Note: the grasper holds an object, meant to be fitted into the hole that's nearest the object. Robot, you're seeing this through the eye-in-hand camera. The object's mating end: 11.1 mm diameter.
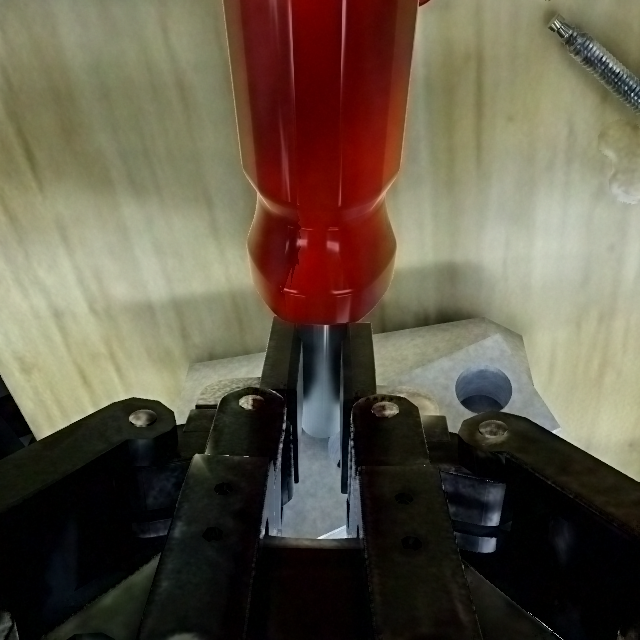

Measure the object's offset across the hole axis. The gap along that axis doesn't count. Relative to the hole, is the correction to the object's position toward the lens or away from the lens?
Toward the lens
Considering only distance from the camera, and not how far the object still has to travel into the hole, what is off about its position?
It is too far from the camera
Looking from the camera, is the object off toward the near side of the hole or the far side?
Far side
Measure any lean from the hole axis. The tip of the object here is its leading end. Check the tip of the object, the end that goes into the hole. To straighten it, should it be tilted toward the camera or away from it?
Away from it
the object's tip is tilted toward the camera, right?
yes
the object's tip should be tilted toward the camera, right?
no
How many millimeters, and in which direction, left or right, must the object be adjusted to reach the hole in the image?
6.6 mm, right
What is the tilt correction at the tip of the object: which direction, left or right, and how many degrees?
Right, 9.5°
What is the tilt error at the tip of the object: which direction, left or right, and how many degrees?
Left, 9.5°
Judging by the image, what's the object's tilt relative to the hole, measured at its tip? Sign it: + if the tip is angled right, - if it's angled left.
-9.5°
